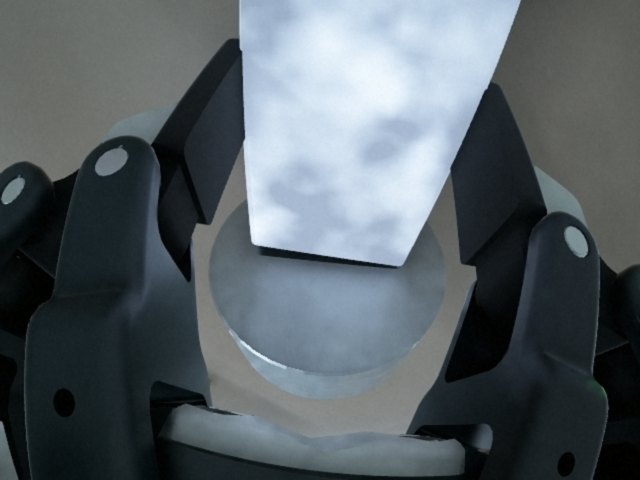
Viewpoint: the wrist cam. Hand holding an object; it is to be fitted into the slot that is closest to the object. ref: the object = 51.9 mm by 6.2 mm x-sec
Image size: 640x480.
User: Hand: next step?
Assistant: Tilt the object's rear end 5° left, pivoting on its leading end. Shift the object 1.9 mm away from the camera. Then push it straight in.

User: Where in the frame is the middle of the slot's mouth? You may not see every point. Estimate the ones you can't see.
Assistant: (328,254)

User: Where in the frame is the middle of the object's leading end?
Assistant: (328,251)

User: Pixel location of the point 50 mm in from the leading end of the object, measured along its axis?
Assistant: (354,123)

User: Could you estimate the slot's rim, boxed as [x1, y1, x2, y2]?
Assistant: [253, 239, 402, 269]

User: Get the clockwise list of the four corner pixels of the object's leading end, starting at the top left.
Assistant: (254,232), (401,254), (402,269), (250,246)

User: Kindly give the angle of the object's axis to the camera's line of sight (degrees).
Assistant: 36°

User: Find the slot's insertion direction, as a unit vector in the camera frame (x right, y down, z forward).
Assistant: [-0.01, 0.60, 0.80]

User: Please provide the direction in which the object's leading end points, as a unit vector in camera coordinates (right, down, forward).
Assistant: [-0.10, 0.61, 0.79]

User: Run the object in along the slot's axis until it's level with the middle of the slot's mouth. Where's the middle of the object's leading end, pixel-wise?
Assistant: (327,258)

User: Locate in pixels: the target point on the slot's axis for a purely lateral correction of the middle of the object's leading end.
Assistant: (328,246)
